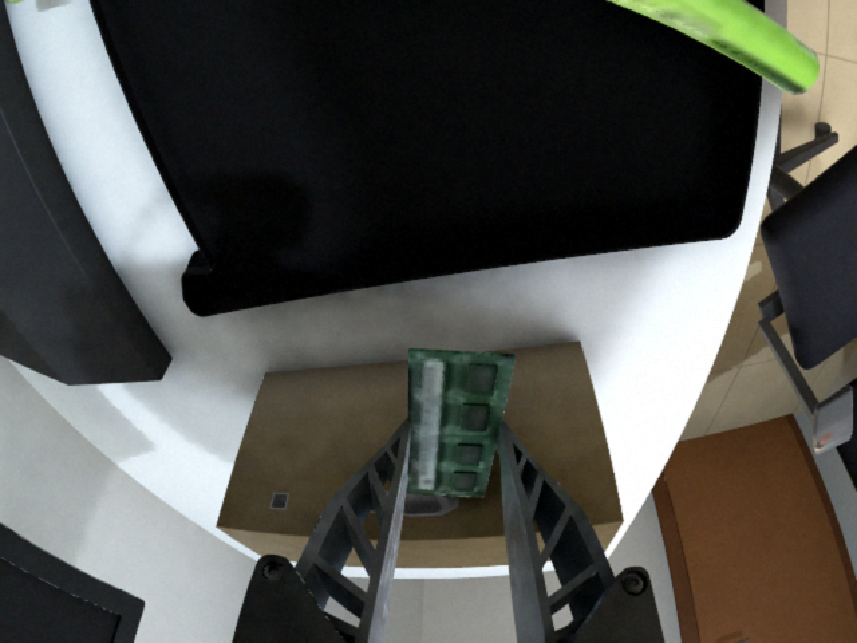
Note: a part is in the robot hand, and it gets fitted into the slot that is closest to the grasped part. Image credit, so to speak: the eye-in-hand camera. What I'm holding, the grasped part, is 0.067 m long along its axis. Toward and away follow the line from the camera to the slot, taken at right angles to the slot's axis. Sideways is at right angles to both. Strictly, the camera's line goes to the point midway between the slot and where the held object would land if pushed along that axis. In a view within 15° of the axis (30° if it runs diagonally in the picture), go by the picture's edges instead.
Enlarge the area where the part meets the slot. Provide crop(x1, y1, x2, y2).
crop(260, 270, 590, 600)
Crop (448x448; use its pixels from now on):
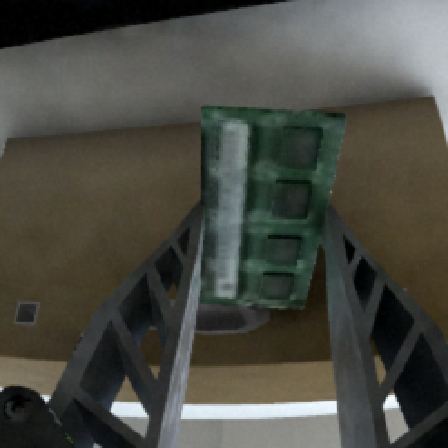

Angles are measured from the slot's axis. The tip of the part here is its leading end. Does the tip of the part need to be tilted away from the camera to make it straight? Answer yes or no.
yes

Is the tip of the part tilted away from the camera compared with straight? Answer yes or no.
no

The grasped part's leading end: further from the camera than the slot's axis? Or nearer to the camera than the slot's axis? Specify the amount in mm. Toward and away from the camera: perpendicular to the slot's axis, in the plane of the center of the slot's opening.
7 mm nearer
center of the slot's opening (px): (196, 316)
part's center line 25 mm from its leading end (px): (259, 249)
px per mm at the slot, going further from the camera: 3.1
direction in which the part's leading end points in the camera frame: [-0.04, 0.84, 0.54]
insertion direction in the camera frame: [0.19, 0.72, 0.67]
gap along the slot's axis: 6 mm
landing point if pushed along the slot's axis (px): (254, 313)
